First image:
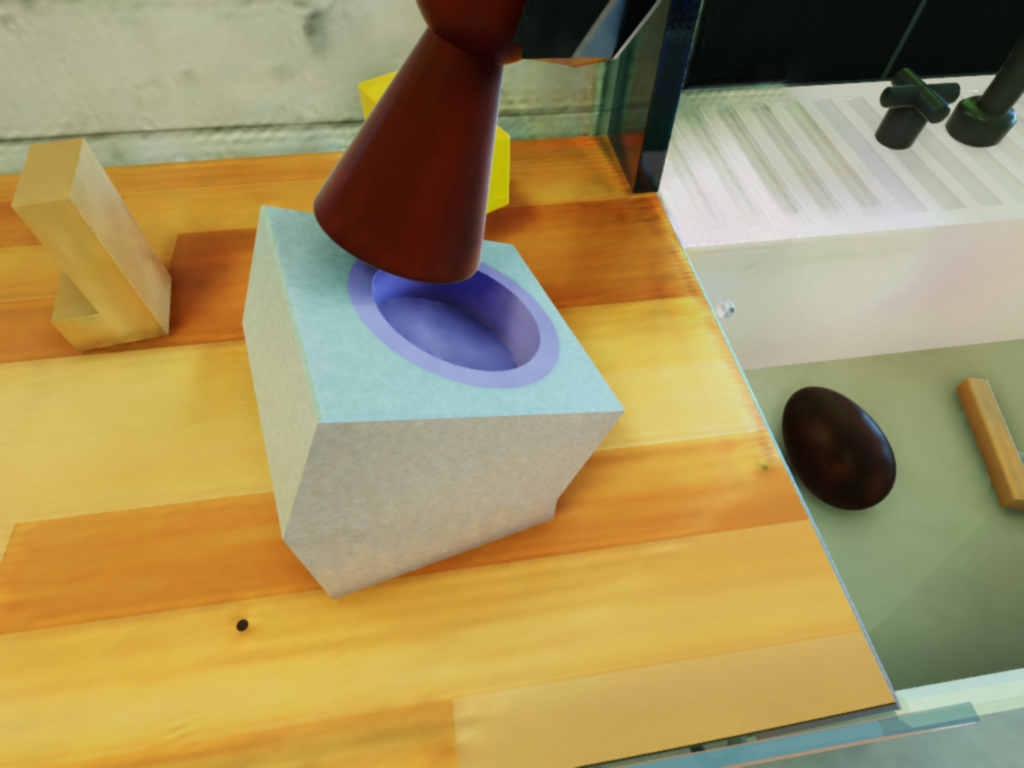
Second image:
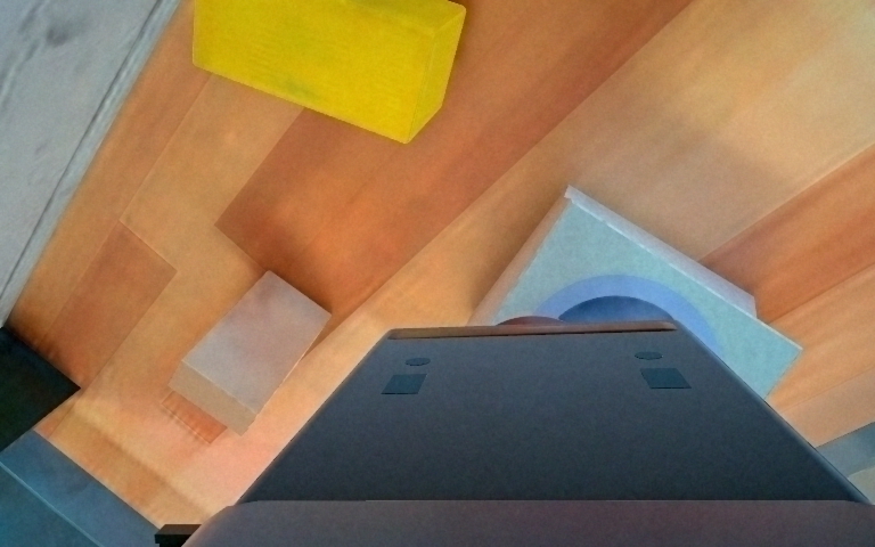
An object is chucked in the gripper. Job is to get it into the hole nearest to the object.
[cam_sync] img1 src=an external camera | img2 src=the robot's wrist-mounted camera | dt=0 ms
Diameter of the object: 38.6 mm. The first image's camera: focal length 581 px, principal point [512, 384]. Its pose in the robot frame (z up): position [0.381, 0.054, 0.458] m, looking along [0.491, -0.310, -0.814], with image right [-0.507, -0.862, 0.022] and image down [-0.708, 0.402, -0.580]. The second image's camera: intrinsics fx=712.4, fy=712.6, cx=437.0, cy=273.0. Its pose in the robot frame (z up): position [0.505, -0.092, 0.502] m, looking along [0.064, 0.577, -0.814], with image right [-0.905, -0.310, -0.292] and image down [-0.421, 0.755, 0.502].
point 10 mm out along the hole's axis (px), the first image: [475, 274]
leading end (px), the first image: [399, 235]
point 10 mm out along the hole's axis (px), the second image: [619, 389]
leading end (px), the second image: [534, 394]

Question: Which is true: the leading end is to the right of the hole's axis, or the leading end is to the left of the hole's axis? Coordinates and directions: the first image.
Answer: left

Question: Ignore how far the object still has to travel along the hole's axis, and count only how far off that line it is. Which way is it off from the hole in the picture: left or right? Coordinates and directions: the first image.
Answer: Left
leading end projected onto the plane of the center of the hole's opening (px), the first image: [390, 263]
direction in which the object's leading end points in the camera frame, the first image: [-0.41, 0.72, 0.56]
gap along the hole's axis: 7.9 mm
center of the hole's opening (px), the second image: [614, 377]

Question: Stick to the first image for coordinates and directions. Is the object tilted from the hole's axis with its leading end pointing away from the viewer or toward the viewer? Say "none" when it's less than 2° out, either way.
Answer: toward

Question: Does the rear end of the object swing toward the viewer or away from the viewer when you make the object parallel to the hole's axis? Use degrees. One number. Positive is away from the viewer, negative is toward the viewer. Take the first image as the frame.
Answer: -2

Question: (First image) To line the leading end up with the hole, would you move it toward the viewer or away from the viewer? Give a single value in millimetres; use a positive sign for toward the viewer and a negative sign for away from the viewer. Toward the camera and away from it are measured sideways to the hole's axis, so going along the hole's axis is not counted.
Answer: 6.9
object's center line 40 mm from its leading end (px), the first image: [464, 53]

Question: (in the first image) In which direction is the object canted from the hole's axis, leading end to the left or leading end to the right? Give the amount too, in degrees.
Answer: left, 1°
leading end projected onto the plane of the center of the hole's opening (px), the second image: [534, 385]
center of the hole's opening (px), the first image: [460, 308]
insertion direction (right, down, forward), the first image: [-0.40, 0.70, 0.60]
